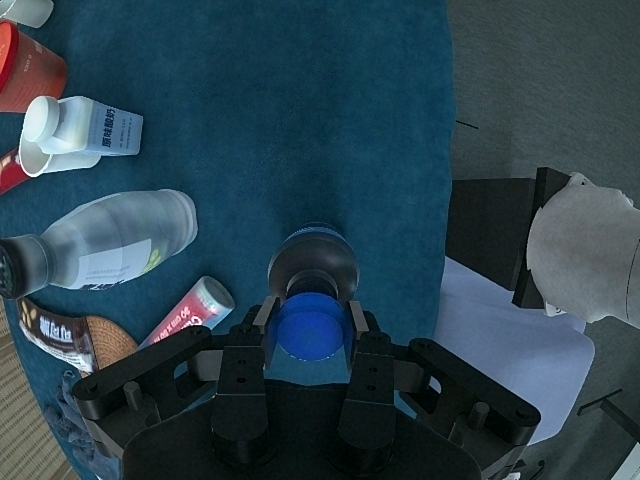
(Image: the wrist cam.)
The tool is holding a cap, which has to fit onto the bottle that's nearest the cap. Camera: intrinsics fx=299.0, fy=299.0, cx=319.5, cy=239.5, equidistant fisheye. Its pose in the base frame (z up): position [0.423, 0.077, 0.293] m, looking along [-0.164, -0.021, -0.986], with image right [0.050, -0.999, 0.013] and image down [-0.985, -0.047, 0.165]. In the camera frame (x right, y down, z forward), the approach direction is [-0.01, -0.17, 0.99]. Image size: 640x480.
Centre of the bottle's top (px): [311, 302]
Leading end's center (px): [311, 320]
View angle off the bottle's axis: 21.4°
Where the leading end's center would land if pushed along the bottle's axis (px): [311, 313]
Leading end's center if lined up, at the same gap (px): [311, 307]
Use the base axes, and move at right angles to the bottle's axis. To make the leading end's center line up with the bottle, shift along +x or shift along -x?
+x
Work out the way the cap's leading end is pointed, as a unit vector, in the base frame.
[0.13, 0.00, -0.99]
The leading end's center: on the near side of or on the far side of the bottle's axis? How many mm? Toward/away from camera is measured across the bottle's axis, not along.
Far side, 6.8 mm
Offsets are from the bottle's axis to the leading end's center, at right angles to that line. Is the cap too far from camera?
Yes
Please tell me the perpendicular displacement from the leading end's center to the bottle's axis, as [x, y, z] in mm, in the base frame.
[6.8, 0.2, 0.0]
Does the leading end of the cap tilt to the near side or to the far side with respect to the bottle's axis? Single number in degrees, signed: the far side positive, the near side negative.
-7.3
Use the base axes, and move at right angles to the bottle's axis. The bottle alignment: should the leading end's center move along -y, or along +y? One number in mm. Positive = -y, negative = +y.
-0.2
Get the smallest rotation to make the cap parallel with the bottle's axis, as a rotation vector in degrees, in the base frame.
[0, 7, 0]
